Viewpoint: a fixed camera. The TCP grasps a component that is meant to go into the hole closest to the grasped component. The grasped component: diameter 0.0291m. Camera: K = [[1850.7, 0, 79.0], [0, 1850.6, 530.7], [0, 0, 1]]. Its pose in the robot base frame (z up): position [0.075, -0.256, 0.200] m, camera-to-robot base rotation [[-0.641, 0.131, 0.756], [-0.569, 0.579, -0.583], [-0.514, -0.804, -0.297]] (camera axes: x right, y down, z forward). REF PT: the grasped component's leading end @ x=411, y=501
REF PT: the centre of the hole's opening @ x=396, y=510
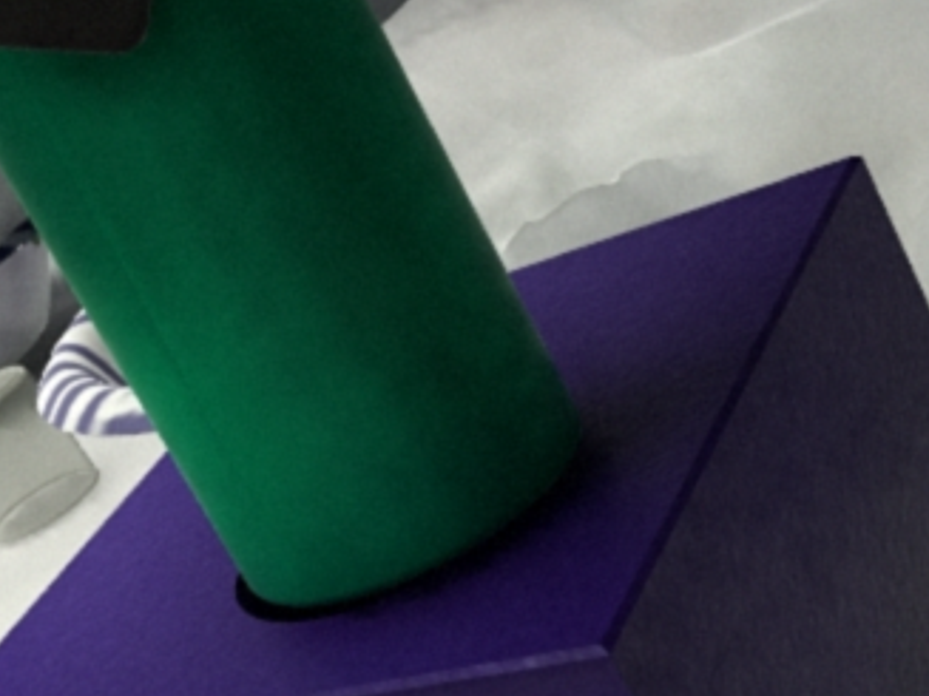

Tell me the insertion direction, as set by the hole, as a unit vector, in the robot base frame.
[0.00, 0.00, -1.00]

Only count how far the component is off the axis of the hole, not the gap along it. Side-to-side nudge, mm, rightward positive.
-1.4 mm

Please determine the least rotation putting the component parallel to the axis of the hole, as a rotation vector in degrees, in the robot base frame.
[-1, 0, 0]

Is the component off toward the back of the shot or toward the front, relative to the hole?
Toward the front

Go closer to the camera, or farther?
Farther.

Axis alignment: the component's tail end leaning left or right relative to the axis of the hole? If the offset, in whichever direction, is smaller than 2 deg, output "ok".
ok

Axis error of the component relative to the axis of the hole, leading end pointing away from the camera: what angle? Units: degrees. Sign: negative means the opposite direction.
-0.6

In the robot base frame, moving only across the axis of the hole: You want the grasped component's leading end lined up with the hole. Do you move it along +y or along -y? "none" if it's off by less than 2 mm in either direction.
none

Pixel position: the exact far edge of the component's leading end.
x=380, y=449

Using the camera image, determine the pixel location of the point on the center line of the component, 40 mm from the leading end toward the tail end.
x=163, y=53

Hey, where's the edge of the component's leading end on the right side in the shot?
x=578, y=411

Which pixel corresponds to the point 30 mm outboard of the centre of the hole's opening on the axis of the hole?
x=214, y=192

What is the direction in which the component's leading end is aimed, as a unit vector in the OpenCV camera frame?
[0.50, 0.81, 0.29]

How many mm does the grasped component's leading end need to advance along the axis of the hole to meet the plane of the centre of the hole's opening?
1.2 mm

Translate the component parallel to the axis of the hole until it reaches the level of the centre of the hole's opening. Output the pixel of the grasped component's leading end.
x=418, y=514

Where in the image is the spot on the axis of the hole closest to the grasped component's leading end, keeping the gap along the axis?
x=389, y=498
